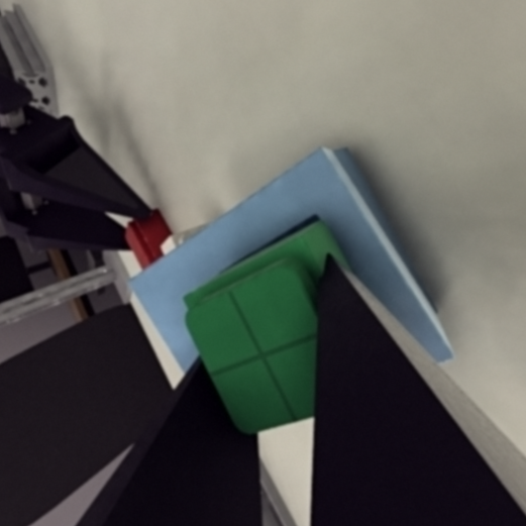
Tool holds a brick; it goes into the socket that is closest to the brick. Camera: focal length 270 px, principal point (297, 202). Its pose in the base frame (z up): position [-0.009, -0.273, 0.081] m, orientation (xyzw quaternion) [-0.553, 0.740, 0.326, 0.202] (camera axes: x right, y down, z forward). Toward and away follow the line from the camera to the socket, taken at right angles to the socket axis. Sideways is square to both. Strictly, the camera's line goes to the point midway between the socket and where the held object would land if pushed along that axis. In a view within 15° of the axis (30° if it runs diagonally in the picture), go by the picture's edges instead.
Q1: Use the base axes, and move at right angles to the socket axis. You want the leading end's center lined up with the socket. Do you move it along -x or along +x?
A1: -x
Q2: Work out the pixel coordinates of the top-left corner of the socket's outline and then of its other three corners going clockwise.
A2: (217, 273), (316, 212), (390, 329), (281, 375)
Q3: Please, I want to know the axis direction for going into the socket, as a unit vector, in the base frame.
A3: [0.00, 0.48, -0.88]
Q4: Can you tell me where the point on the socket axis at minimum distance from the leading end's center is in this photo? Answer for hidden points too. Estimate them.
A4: (296, 302)
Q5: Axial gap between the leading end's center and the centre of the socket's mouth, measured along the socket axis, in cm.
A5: 0.16 cm
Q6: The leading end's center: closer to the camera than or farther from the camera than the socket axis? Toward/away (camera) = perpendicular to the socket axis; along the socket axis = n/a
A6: Closer
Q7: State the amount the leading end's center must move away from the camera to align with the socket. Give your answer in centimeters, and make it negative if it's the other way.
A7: 0.17
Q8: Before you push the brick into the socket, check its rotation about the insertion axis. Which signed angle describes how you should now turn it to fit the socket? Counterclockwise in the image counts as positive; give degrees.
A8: +3.1°
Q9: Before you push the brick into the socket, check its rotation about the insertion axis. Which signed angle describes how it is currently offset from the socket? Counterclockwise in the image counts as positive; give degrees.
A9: -3.1°
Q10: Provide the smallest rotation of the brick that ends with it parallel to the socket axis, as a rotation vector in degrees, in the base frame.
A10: [1, -3, -2]
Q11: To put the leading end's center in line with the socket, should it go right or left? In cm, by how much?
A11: Left, 0.05 cm
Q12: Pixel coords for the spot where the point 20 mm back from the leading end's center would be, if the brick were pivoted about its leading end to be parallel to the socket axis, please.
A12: (275, 348)
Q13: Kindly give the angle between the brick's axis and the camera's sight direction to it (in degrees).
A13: 29.7°
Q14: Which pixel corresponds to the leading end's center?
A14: (300, 298)
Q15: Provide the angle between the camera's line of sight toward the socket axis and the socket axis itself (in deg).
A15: 31.5°
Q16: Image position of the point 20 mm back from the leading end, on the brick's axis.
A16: (271, 342)
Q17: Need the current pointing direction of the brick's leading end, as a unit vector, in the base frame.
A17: [-0.06, 0.46, -0.89]
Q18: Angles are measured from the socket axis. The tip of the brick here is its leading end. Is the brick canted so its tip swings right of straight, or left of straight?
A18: Right
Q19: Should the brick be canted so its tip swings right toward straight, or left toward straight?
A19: Left
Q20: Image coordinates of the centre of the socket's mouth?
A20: (297, 299)
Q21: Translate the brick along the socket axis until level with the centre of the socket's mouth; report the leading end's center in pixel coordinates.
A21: (301, 295)
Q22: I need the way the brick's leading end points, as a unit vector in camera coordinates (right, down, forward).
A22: [0.29, -0.10, 0.95]
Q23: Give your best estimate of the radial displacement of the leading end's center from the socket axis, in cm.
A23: 0.18 cm
